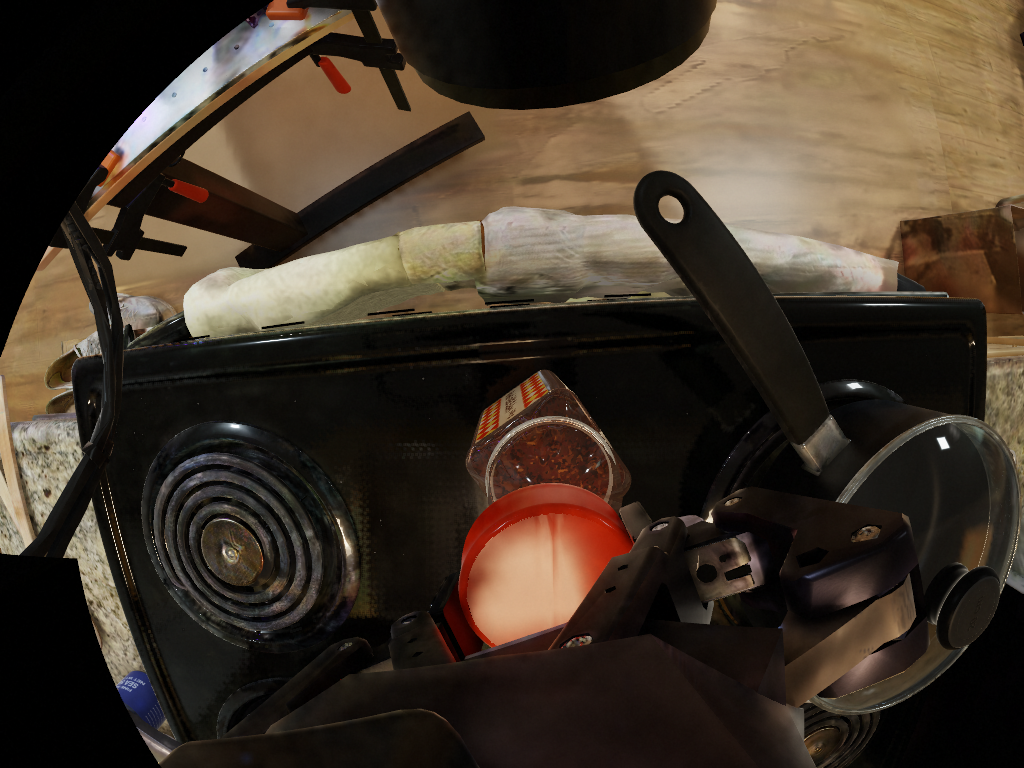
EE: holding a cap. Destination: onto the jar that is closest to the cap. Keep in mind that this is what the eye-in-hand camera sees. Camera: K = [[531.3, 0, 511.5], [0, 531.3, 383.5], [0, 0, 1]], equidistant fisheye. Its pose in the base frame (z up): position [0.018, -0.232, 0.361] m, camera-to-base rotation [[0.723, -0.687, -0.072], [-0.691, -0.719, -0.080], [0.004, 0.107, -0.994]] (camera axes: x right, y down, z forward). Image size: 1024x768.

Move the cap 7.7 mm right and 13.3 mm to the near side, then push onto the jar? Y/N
Yes. It's already straight, so go ahead.
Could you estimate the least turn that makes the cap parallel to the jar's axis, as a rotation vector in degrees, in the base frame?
[0, 0, 0]
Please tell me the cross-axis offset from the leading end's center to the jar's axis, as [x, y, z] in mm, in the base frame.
[13.6, 7.3, 0.0]
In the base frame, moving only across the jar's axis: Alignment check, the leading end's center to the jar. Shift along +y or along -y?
+y
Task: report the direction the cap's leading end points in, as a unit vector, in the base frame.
[-0.01, 0.00, -1.00]
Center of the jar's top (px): (556, 497)
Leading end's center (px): (547, 562)
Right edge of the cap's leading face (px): (629, 543)
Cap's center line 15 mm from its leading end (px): (550, 582)
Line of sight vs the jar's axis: 19 degrees
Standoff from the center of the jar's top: 24.7 mm
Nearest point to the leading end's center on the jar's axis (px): (562, 521)
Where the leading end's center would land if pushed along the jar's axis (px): (542, 534)
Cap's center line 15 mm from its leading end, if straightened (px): (550, 582)
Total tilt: 0 degrees
